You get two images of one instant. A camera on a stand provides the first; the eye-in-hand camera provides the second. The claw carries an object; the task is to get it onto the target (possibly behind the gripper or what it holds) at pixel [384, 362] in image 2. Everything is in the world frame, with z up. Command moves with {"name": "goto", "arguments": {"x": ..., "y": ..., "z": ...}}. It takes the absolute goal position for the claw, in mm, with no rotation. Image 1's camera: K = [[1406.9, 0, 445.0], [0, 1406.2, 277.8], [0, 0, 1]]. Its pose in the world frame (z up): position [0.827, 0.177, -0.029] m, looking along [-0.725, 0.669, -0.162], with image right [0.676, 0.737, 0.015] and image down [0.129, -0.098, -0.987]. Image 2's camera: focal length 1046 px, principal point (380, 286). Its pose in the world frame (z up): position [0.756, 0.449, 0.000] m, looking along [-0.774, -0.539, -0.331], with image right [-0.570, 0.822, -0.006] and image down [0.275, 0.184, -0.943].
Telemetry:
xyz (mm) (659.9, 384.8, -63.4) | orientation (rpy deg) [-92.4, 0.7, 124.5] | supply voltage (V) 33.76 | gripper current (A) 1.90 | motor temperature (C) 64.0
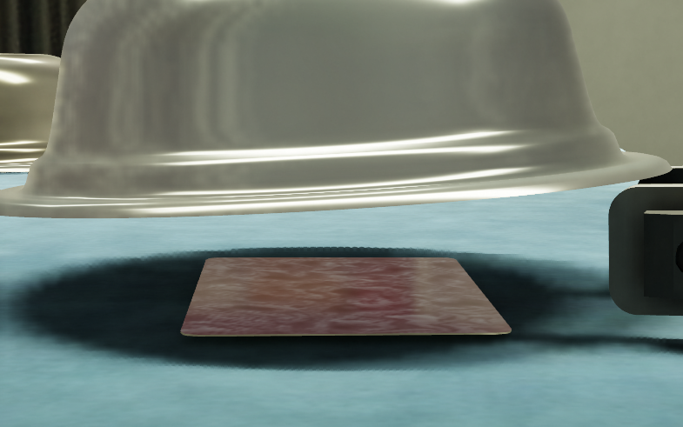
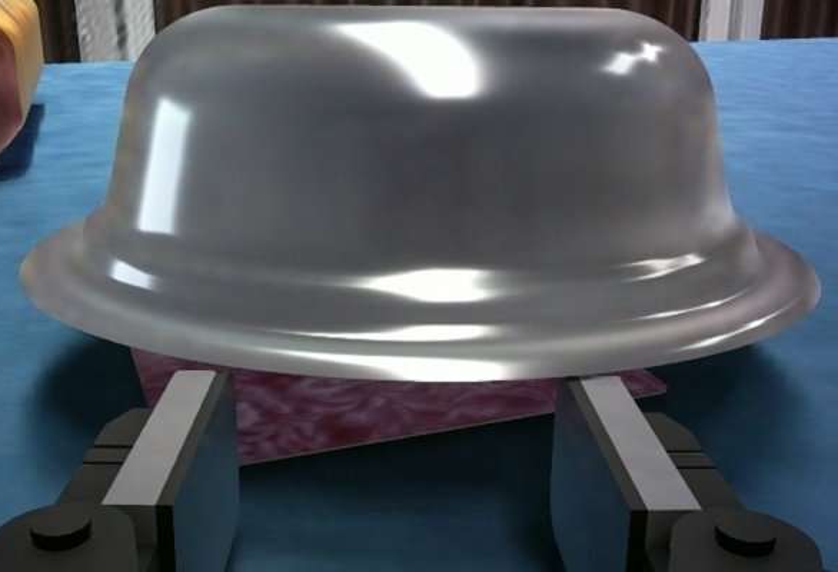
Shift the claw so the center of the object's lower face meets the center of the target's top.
{"name": "goto", "arguments": {"x": 666.4, "y": 382.3, "z": -84.0}}
